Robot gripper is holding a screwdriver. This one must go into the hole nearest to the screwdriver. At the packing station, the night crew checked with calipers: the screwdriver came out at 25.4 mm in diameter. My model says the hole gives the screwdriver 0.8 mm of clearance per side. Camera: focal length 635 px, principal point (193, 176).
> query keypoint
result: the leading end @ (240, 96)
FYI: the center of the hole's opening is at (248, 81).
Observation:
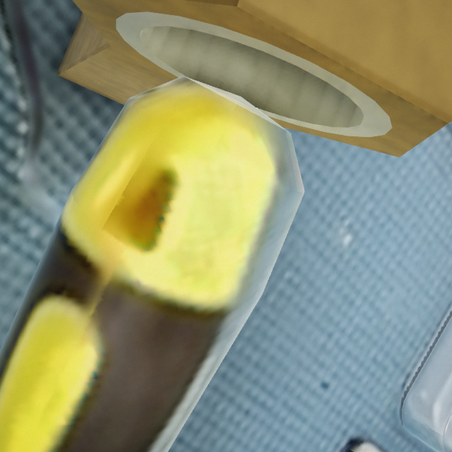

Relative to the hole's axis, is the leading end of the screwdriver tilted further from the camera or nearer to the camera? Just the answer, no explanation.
Nearer
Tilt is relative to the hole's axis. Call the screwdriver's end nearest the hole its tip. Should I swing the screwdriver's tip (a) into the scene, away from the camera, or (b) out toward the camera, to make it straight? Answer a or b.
a
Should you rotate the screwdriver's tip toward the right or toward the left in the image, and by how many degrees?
Toward the left, 6°
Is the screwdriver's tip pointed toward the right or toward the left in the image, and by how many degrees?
Toward the right, 6°
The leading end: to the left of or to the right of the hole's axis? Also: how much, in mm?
Left, 0.2 mm
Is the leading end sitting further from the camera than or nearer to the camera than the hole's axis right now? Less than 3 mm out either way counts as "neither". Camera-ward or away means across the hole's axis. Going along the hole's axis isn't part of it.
neither
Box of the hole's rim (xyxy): [139, 26, 364, 127]
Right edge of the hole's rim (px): (361, 126)
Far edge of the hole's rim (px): (240, 101)
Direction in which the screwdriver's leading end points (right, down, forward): [0.45, -0.88, -0.15]
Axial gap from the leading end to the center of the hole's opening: 2.0 mm
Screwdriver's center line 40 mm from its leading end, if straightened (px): (104, 434)
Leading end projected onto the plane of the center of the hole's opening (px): (247, 79)
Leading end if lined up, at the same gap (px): (242, 97)
